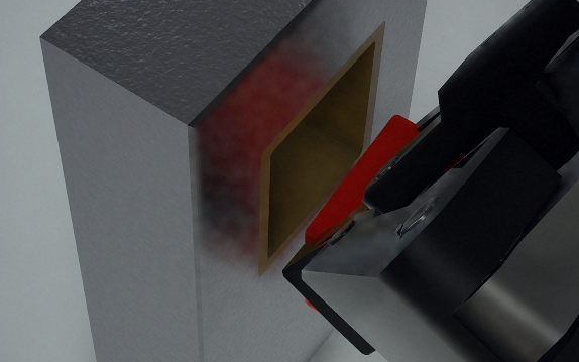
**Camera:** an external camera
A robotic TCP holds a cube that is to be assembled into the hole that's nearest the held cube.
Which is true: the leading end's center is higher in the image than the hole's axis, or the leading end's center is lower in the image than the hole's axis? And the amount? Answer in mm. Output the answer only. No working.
6.5 mm lower
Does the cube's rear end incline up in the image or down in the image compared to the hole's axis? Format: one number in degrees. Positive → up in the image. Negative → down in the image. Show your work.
Leading end at (347, 210)
10 mm back along its center line: (392, 237)
If it were straight, that would be at (392, 237)
The difference has a component of 0.0 px down in the image
At about 5.47 px/mm, that's 0.0 / 5.47 = 0.0 mm
Its rear end leans asin(0.0 / 10) = 0° that way
Answer: 0
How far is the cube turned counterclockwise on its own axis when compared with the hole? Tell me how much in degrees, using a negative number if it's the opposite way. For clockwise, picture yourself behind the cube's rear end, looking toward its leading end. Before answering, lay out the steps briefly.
Across its leading end, its midline runs from (302, 269) to (390, 154)
Matched to the hole, that would run from (302, 265) to (389, 159)
So it's rolled about 7° counterclockwise
Answer: 7
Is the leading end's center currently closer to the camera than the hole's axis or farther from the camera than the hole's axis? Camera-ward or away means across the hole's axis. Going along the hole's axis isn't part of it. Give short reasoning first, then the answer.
Leading end at (347, 210), hole at (320, 152)
Gap along the axis ≈ 5.1 mm
Pushed straight in, it lands at (324, 197)
Its miss has a component of 26.2 px farther from the camera
Scale that way ≈ 1.71 px/mm
Offset = 26.2 / 1.71 = 15.3 mm
Answer: Farther
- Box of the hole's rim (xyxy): [267, 39, 375, 260]
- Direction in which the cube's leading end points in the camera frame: [-0.83, -0.50, 0.25]
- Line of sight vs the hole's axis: 71 degrees
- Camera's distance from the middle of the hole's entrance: 24.1 cm
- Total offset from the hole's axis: 16.6 mm
